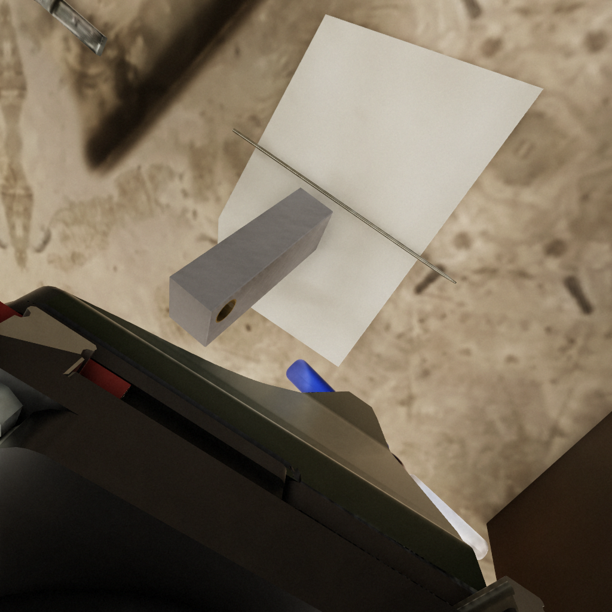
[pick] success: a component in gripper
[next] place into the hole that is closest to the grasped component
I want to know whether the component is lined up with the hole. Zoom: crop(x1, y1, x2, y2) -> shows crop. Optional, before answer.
crop(180, 250, 360, 430)
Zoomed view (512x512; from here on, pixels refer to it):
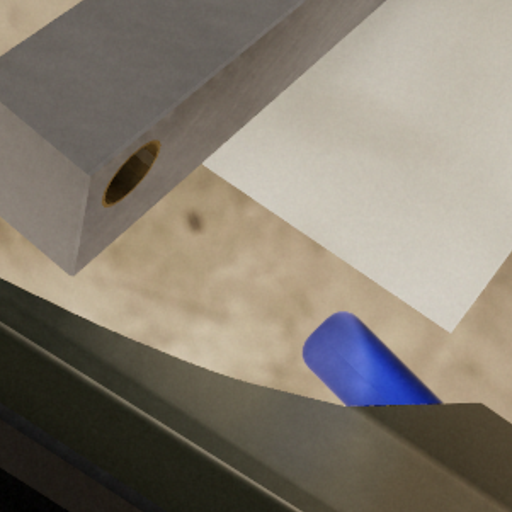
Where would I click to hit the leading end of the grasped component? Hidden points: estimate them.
[317, 327]
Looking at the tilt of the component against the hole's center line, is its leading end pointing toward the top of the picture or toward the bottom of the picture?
up
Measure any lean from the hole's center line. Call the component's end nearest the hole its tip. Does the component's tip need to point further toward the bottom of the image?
Yes
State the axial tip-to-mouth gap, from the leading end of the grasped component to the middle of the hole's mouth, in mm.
34.5
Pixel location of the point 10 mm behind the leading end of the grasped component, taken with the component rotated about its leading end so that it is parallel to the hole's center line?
[372, 372]
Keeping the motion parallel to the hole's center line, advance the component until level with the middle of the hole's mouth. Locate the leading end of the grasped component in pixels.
[135, 177]
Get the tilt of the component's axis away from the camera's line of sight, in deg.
85
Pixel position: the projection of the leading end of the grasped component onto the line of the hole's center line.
[315, 326]
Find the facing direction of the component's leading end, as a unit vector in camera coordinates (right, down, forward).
[-0.73, -0.67, 0.16]
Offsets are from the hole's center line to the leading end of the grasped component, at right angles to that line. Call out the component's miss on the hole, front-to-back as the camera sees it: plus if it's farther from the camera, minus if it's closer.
+2.7 mm
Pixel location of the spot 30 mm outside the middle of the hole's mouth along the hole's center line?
[291, 306]
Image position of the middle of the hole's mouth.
[131, 173]
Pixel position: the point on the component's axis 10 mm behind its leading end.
[368, 376]
